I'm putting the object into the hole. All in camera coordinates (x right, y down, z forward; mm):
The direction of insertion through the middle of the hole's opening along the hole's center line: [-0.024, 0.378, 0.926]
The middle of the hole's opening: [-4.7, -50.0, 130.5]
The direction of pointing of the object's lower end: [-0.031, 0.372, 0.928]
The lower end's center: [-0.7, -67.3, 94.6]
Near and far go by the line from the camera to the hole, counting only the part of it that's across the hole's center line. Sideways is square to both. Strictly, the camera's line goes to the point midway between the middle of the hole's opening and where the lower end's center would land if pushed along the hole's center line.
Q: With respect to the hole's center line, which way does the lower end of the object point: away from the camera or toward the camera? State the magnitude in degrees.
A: 0°

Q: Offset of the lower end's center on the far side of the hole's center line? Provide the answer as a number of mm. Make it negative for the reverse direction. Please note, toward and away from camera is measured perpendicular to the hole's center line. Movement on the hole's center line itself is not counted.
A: 2

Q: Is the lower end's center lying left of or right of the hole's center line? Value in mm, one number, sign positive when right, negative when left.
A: 3

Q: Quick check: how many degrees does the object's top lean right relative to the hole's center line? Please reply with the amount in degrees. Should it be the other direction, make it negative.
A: 0
